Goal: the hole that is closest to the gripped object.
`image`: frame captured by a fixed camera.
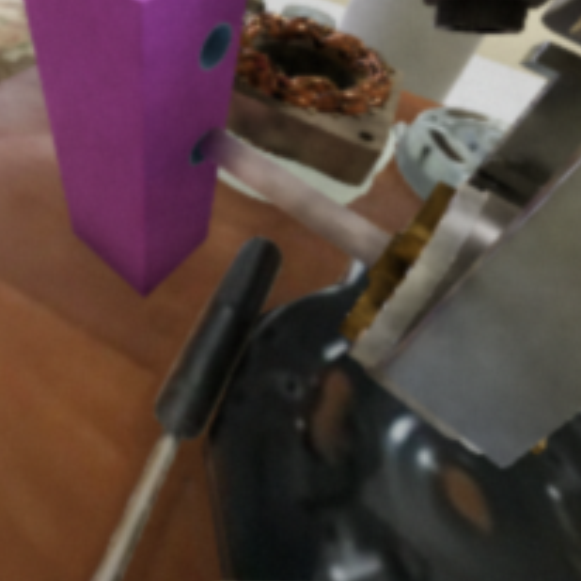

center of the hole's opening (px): (203, 147)
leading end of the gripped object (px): (209, 140)
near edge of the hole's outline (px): (196, 143)
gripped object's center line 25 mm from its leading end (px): (277, 185)
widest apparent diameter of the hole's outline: 39 px
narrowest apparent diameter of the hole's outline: 16 px
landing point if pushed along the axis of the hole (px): (208, 139)
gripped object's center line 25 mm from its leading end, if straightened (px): (277, 185)

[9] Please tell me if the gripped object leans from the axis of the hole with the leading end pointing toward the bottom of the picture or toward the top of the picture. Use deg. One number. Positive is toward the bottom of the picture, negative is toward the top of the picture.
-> 0
